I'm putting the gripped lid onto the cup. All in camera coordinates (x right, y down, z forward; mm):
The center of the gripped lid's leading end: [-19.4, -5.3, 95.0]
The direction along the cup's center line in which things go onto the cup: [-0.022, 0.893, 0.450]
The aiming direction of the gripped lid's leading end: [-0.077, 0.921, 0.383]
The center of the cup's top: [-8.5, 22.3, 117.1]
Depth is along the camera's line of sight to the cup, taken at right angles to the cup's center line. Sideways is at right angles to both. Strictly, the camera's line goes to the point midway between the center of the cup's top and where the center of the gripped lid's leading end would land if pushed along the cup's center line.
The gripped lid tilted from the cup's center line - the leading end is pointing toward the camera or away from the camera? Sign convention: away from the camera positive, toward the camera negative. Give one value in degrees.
-4
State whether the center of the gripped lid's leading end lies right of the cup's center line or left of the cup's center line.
Left
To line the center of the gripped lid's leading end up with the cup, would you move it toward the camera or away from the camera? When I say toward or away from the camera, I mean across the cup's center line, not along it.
Away
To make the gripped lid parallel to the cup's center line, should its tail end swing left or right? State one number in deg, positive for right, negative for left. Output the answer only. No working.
-4
